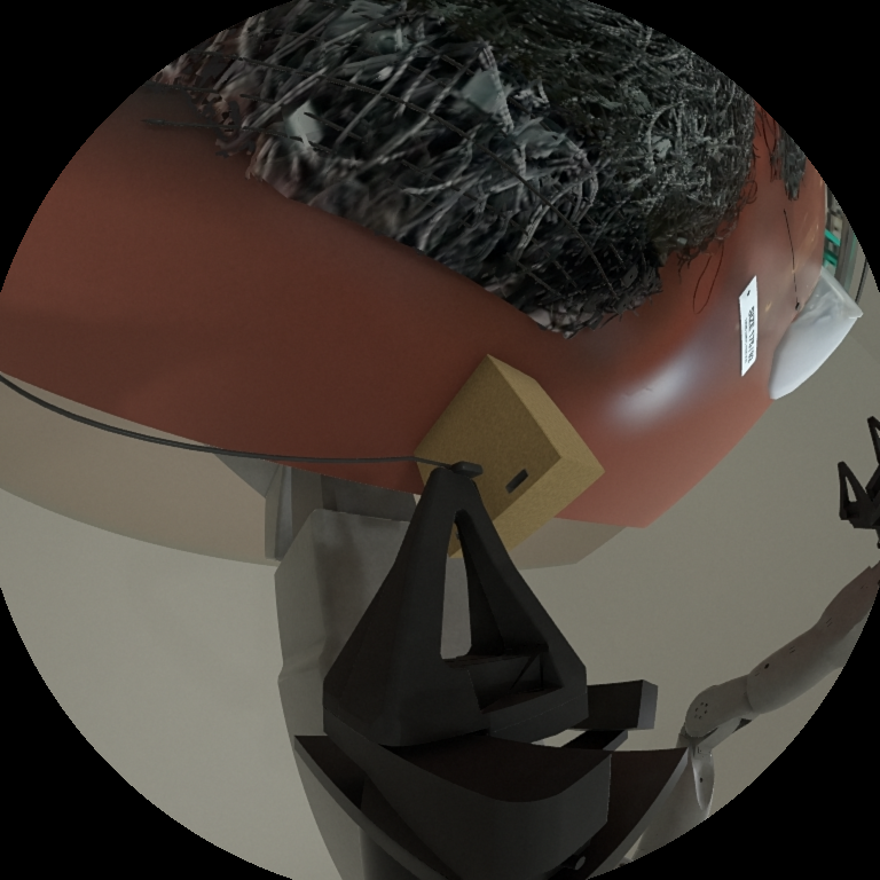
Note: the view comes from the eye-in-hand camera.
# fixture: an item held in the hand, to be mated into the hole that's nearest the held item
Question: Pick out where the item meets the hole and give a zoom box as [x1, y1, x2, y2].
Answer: [330, 350, 560, 580]
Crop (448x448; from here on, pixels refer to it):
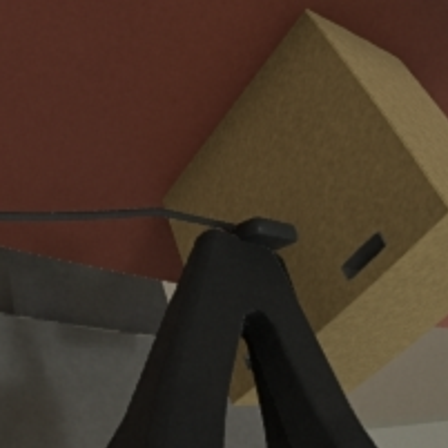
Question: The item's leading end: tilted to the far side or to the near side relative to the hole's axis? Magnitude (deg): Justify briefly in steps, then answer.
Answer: If it were straight, the item would be seen about 48° from end-on
It's seen about 44° from end-on
Its back end leans 48 - 44 = 4° to the near side, so its leading end points to the far side
Answer: Far side, 4 degrees
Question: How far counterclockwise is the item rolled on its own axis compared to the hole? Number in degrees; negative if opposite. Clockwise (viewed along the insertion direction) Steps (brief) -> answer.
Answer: Across its leading end, its midline runs from [277, 233] to [280, 250]
Matched to the hole, that would run from [275, 234] to [282, 249]
So it's rolled about 22° clockwise
Answer: -22
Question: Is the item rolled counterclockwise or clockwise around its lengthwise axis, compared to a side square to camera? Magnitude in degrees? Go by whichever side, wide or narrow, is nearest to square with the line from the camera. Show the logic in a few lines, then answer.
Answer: Across its leading end, its midline runs from [277, 233] to [280, 250]
Square to the camera, that would run from [280, 232] to [277, 251]
So it's rolled about 24° counterclockwise
Answer: Counterclockwise, 24 degrees
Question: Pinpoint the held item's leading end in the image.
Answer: [279, 242]
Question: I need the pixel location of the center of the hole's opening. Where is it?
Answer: [363, 256]
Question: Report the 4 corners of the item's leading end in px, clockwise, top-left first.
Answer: [257, 241], [300, 224], [302, 242], [259, 258]
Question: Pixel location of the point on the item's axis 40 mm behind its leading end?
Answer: [81, 202]
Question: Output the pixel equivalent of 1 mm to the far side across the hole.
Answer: 3.7
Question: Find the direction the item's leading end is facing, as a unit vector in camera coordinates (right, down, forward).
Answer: [0.76, 0.20, 0.62]
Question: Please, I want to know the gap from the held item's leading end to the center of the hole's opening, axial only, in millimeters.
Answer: 23.9 mm
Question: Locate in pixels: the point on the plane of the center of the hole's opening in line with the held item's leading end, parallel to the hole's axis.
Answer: [362, 257]
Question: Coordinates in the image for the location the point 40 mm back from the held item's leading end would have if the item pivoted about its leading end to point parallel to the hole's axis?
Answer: [75, 201]
